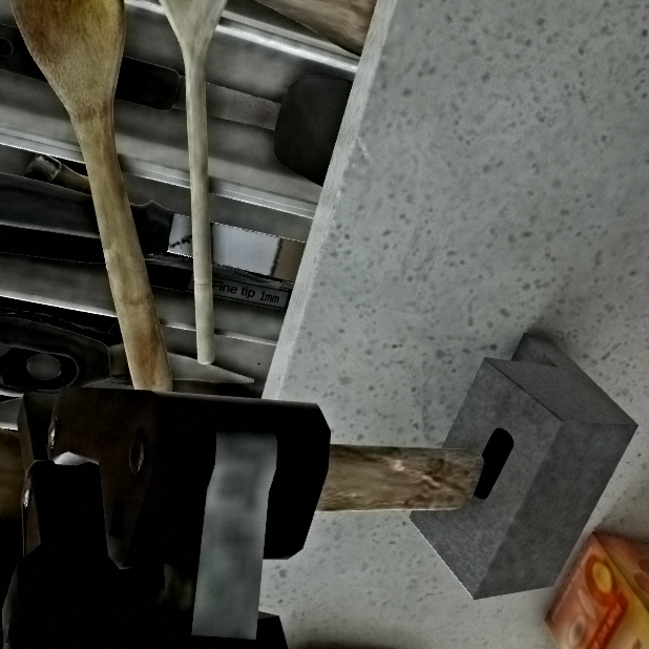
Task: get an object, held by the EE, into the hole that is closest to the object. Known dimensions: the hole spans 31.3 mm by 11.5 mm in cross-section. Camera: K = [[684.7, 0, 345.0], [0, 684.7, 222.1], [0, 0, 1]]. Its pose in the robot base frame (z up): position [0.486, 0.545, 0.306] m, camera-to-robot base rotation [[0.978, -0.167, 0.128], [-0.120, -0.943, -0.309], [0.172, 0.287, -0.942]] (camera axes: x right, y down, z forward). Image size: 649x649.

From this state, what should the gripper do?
Roll the object 7° clockwise, as seen from its tail end. Move the object 5.9 mm up in the image and 6.4 mm closer to the camera. Then slide it straight in.
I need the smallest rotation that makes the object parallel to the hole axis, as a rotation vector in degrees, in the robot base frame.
[0, 0, 1]
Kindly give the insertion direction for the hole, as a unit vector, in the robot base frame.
[0.81, -0.47, -0.36]
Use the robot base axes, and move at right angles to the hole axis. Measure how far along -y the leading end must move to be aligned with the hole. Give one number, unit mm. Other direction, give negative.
-7.3
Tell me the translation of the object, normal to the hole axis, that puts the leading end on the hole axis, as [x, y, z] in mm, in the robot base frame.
[4.7, 7.3, 1.1]
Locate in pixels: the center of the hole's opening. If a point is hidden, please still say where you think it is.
[490, 463]
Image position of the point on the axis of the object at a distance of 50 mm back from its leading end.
[384, 478]
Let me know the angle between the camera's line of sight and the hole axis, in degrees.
40°
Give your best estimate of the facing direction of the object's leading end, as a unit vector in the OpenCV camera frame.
[0.78, 0.22, 0.58]
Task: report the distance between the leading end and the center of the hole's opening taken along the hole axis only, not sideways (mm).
2.2 mm
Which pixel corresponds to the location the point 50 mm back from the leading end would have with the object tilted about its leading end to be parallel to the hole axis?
[384, 480]
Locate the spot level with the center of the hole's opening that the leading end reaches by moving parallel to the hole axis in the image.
[479, 479]
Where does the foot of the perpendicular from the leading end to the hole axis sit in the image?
[487, 463]
